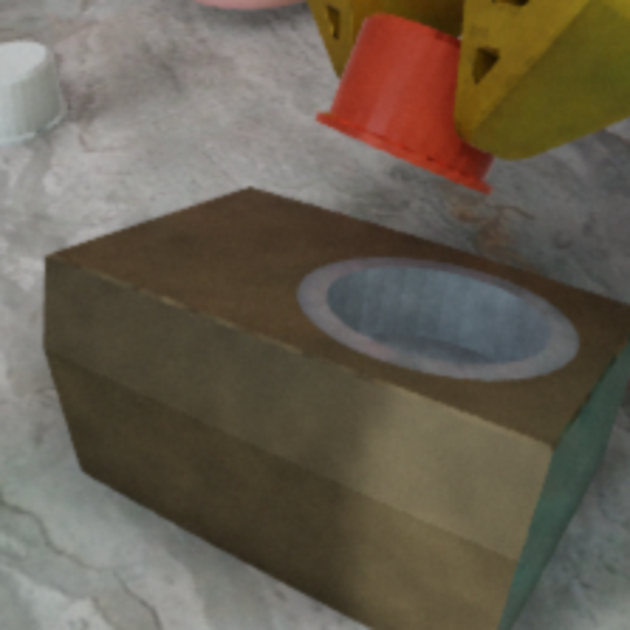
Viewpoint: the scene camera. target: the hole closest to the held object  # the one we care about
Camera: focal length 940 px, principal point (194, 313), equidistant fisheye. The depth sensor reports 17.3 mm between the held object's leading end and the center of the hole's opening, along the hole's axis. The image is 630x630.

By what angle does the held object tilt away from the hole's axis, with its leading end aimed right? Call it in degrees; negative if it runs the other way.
-14
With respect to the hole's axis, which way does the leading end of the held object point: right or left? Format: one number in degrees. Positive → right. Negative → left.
-14
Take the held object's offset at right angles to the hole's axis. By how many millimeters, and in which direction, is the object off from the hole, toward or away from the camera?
23.0 mm away from the camera
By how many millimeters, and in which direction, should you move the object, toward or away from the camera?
23.0 mm toward the camera
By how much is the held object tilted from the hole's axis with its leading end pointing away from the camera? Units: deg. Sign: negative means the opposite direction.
-12
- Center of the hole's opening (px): (439, 310)
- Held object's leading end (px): (403, 157)
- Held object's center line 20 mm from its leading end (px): (447, 49)
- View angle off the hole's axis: 68°
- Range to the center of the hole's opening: 14.6 cm
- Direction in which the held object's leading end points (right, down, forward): [-0.36, 0.90, 0.26]
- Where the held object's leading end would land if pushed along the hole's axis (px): (388, 251)
